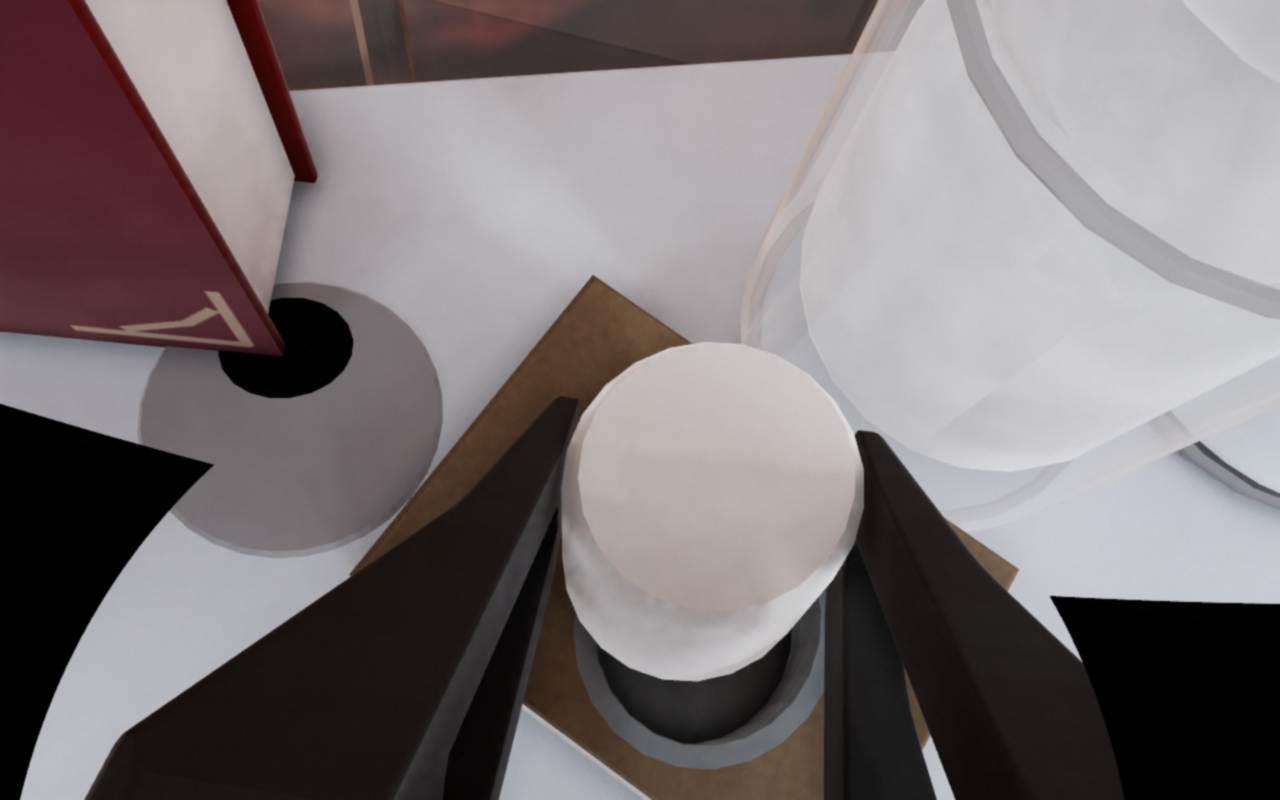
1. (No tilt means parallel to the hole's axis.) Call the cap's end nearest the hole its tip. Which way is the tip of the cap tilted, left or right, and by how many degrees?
Right, 4 degrees
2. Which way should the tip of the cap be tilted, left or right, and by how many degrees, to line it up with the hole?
Left, 4 degrees
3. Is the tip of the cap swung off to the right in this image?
Yes.
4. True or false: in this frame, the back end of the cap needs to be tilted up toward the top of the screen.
False
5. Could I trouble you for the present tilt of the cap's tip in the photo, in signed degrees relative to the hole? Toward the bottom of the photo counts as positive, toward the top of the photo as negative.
+7°
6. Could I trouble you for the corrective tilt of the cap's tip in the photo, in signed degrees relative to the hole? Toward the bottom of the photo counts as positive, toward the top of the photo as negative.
-7°
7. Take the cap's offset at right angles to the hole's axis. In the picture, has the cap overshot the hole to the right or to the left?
It has overshot to the left.
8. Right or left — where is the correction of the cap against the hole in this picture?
Right
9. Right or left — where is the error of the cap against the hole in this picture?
Left
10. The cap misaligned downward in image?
No
